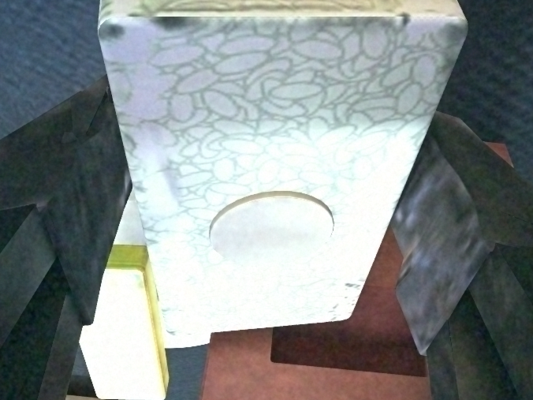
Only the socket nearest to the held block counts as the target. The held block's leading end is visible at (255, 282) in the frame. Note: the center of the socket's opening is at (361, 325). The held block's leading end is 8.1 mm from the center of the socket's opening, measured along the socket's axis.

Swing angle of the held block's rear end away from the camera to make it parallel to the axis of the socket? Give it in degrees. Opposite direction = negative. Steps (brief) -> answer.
If it were straight, the held block would be seen about 39° from end-on
It's seen about 29° from end-on
Its rear end leans 39 - 29 = 10° towards the camera, so its leading end points away from the camera
Answer: 10

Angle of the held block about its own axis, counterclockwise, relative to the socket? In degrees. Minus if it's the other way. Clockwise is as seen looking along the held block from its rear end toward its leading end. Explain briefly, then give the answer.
Across its leading end, its midline runs from (167, 289) to (340, 275)
Matched to the socket, that would run from (168, 274) to (342, 290)
So it's rolled about 11° counterclockwise
Answer: 11

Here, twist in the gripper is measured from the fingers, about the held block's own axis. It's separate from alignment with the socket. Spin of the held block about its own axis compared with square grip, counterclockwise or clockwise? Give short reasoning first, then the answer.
Across its leading end, its midline runs from (167, 289) to (340, 275)
Square in the fingers, that would run from (168, 278) to (341, 286)
So it's rolled about 8° counterclockwise
Answer: Counterclockwise

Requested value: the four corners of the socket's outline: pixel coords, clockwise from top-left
(277, 275), (441, 292), (457, 380), (270, 362)

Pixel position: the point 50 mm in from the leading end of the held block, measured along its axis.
(264, 101)

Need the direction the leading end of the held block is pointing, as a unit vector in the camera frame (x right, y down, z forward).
[-0.07, 0.56, 0.83]

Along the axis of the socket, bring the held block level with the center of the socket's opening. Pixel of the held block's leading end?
(253, 306)

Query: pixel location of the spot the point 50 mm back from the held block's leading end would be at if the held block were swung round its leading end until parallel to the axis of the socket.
(275, 61)
